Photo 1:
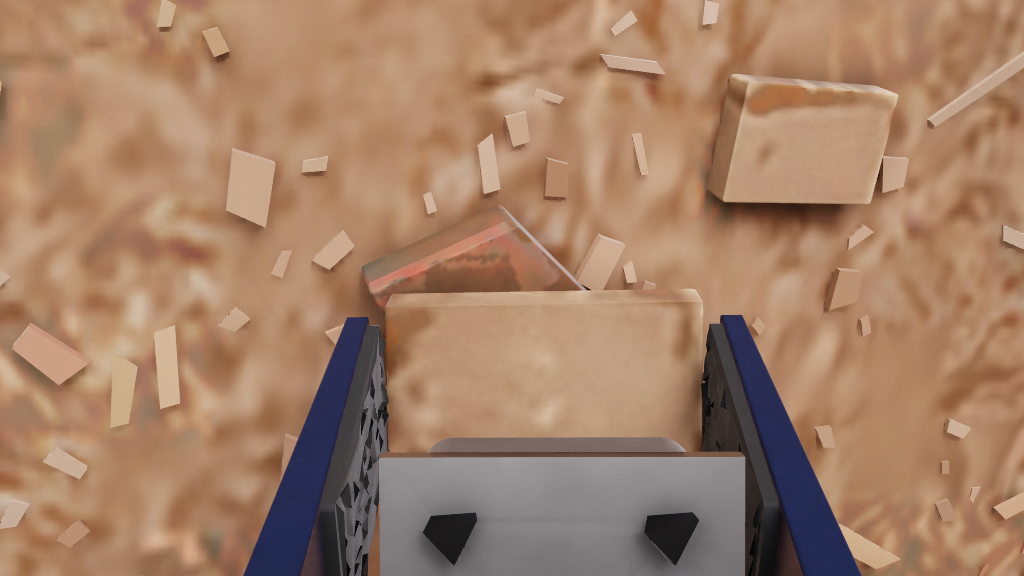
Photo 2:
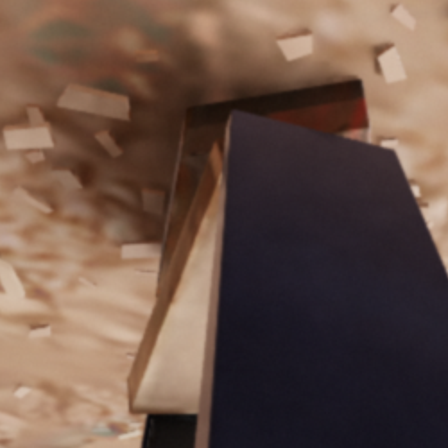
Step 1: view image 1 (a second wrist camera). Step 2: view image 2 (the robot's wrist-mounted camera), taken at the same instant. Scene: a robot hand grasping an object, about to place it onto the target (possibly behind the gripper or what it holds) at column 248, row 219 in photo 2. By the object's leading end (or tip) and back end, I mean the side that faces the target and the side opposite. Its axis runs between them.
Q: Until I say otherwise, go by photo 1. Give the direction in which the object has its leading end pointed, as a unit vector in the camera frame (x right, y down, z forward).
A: [0.01, -0.25, 0.97]
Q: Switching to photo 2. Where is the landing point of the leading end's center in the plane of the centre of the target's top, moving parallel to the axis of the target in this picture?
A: [246, 216]
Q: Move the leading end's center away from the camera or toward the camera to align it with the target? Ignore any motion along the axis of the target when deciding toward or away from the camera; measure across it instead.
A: Away
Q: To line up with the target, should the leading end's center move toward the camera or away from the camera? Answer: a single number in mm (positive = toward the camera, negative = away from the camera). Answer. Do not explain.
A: -0.8
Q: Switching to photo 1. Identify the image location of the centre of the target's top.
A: [526, 346]
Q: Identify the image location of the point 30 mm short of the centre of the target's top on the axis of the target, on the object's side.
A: [572, 420]
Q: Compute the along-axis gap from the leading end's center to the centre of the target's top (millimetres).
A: 14.3 mm
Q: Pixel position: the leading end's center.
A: [543, 382]
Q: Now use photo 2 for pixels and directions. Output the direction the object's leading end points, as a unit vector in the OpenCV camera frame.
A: [-0.22, -0.52, 0.82]
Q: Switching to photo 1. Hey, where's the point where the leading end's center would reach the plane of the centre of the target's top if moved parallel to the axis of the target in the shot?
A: [523, 349]
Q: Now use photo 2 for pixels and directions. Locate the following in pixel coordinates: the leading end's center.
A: [245, 276]
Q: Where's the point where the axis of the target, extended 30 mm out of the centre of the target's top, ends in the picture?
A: [246, 355]
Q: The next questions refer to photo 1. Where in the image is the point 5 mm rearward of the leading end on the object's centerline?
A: [543, 392]
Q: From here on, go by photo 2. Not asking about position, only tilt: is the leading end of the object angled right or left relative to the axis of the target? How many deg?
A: Left, 11 degrees
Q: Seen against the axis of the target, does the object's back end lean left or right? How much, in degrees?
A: Right, 11 degrees
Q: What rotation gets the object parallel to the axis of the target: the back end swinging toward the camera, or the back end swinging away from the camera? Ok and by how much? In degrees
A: Away, 13 degrees
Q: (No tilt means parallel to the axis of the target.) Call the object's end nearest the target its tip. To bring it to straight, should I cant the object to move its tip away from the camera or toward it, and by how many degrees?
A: Tip toward the camera, 13°
